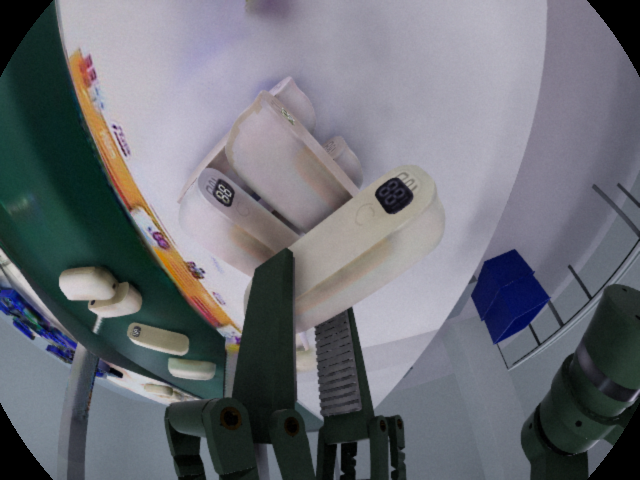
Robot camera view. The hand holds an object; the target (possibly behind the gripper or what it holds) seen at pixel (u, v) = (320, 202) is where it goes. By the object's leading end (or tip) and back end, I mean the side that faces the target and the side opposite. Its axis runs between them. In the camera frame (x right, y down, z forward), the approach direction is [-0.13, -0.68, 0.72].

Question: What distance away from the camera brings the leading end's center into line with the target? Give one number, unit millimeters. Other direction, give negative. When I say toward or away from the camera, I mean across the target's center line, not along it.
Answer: -20.2
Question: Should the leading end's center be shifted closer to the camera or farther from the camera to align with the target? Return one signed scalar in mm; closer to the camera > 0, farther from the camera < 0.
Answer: 20.2
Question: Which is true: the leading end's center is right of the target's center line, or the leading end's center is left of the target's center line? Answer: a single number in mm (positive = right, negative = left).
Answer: 1.7
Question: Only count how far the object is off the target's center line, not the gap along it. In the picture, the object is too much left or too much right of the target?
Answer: Too much right
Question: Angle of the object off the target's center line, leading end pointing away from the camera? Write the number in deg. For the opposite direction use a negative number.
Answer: 1.3
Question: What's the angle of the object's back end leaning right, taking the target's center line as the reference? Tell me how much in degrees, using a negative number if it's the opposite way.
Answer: 4.1
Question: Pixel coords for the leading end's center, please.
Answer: (332, 239)
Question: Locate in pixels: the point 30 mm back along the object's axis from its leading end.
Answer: (347, 283)
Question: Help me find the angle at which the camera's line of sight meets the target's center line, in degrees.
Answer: 35.5 degrees
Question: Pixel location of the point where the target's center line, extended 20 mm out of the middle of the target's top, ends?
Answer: (326, 228)
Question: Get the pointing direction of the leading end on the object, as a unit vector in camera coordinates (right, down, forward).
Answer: [-0.19, -0.65, 0.74]
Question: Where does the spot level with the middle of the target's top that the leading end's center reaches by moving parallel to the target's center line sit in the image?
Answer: (330, 230)
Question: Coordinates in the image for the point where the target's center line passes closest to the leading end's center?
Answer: (322, 210)
